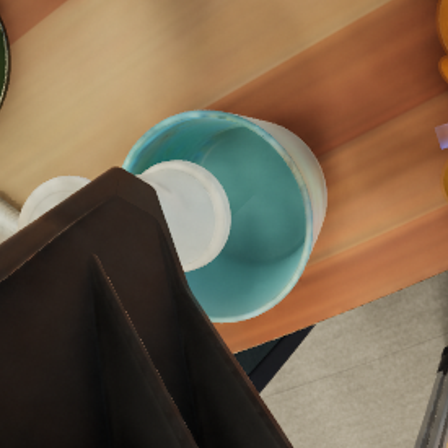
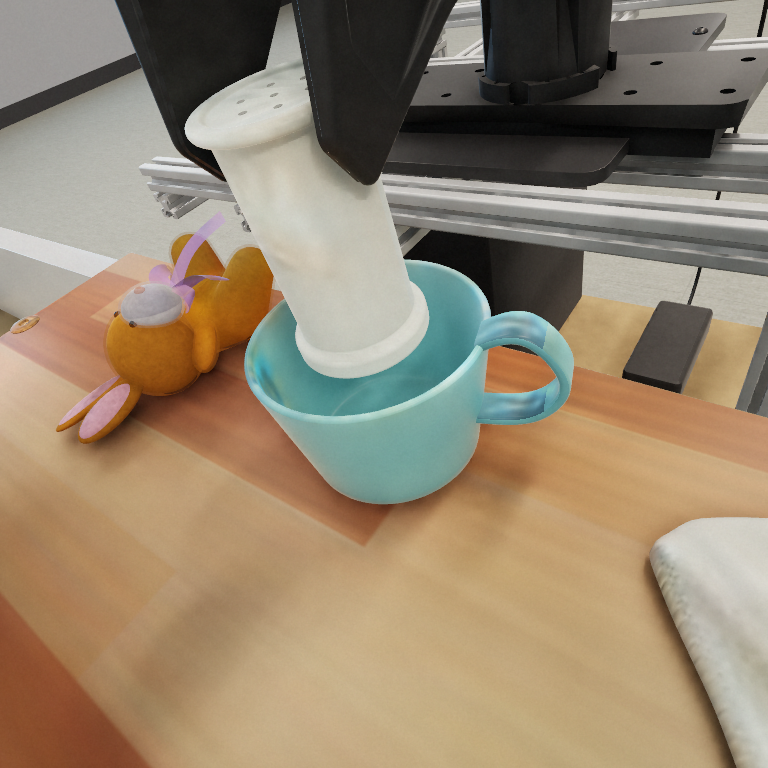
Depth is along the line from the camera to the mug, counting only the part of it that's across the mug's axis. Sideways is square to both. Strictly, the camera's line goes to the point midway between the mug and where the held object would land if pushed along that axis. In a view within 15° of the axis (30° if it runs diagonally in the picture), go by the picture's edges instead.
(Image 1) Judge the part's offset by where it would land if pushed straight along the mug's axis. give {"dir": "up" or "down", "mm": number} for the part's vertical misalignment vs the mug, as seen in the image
{"dir": "up", "mm": 4}
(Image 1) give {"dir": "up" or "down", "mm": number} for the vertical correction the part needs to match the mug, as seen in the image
{"dir": "down", "mm": 4}
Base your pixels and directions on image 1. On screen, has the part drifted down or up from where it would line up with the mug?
Up
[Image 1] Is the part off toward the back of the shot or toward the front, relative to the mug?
Toward the back
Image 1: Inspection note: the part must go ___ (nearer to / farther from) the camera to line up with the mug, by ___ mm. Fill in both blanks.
Nearer to, 4 mm
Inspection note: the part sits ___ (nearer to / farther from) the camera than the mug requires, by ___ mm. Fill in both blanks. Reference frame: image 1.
Farther from, 4 mm
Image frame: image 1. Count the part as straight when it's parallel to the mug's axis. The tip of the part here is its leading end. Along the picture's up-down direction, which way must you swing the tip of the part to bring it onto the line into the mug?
Upward
